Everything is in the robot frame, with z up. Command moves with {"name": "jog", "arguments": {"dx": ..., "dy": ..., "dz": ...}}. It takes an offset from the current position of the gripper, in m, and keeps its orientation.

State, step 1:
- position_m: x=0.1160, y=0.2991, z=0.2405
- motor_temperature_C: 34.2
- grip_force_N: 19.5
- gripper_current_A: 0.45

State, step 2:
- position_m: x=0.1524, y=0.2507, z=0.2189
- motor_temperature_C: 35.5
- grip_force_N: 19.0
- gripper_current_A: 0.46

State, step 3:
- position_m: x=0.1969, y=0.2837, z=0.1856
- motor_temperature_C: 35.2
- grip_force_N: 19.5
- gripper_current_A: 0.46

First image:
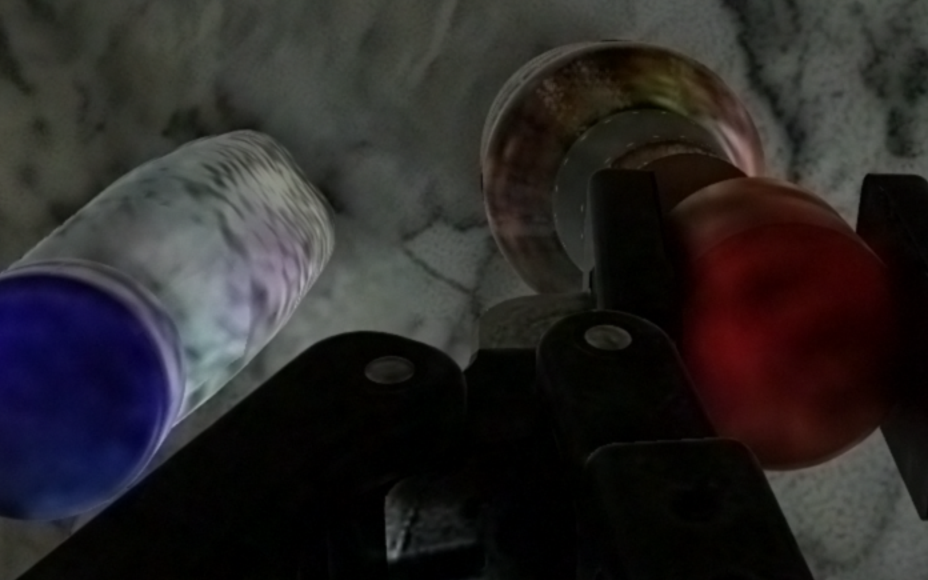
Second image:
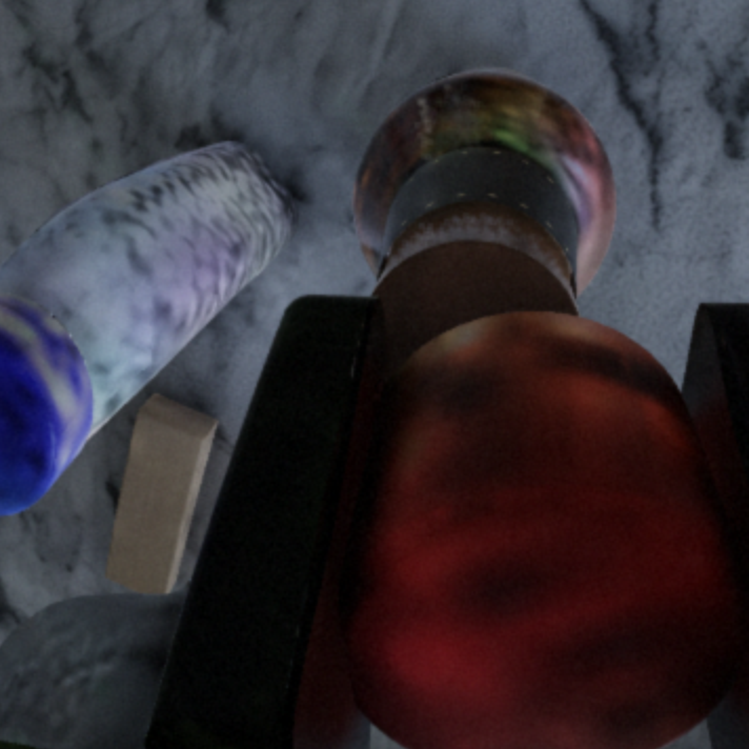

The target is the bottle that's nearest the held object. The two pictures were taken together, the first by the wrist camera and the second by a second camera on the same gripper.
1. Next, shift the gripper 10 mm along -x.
{"name": "jog", "arguments": {"dx": -0.0100, "dy": 0.0000, "dz": 0.0000}}
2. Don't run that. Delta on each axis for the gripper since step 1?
x=0.0809, y=-0.0154, z=-0.0549
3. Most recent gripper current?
0.46 A
